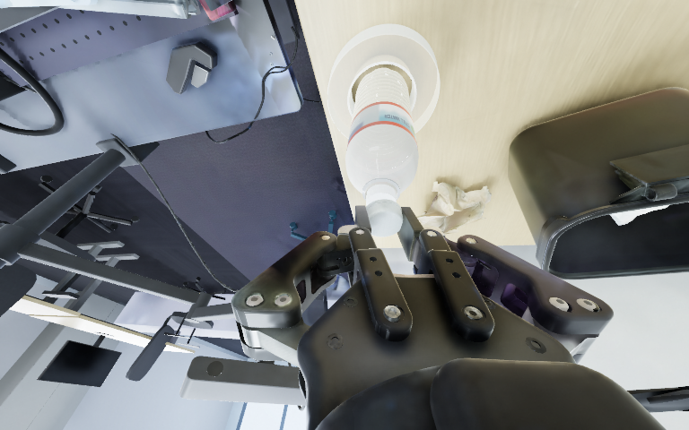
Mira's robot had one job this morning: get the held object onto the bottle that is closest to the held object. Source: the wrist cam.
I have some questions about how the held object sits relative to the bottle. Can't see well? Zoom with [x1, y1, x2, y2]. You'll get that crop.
[340, 150, 440, 250]
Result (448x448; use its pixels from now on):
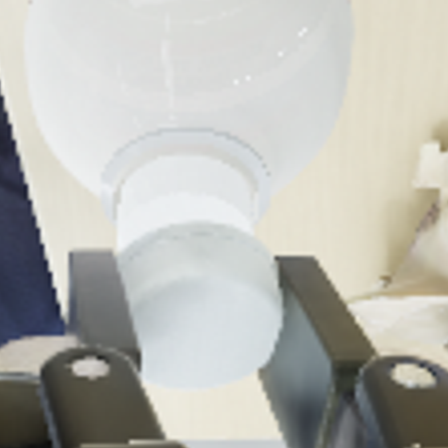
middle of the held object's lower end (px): (189, 286)
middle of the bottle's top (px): (184, 240)
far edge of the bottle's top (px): (183, 284)
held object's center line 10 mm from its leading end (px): (196, 330)
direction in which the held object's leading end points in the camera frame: [0.01, -0.70, 0.72]
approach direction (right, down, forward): [0.10, -0.76, 0.64]
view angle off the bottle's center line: 47 degrees
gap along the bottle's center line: 9 mm
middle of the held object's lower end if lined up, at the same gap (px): (183, 280)
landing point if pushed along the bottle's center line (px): (189, 246)
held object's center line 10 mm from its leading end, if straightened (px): (189, 334)
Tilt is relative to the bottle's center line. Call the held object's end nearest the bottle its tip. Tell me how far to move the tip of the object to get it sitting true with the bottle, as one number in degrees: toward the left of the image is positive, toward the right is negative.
-6°
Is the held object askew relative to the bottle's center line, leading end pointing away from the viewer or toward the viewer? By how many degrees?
away, 5 degrees
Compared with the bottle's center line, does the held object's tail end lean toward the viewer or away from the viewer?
toward
